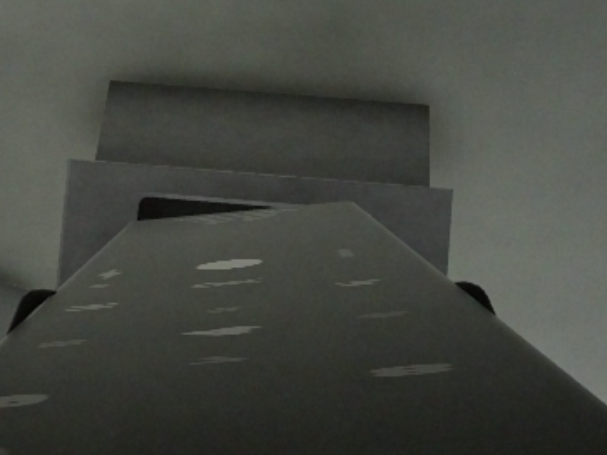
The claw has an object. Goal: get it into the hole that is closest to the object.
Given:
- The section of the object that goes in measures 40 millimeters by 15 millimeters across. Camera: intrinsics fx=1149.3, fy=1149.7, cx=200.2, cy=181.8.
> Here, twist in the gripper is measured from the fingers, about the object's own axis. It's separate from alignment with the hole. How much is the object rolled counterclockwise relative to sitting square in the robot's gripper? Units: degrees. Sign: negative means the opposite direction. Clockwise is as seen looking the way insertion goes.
5

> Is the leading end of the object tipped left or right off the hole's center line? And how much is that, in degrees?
1 deg left

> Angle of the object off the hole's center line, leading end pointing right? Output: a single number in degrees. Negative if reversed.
-1

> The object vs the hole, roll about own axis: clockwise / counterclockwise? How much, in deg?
10 deg counterclockwise

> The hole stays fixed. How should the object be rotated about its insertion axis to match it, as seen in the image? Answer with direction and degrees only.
clockwise 10 degrees

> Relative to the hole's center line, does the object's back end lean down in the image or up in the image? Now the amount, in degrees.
8 deg down

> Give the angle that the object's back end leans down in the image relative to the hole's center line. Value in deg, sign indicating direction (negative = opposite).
8

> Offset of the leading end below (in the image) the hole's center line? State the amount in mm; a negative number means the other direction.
0

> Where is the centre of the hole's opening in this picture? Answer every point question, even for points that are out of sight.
(246, 252)

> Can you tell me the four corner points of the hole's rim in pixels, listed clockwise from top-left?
(131, 190), (371, 210), (364, 315), (121, 294)

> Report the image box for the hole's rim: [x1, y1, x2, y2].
[121, 190, 371, 315]

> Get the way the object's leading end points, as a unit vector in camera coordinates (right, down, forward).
[0.04, -0.06, 1.00]

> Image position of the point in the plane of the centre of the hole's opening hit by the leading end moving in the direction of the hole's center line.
(246, 254)
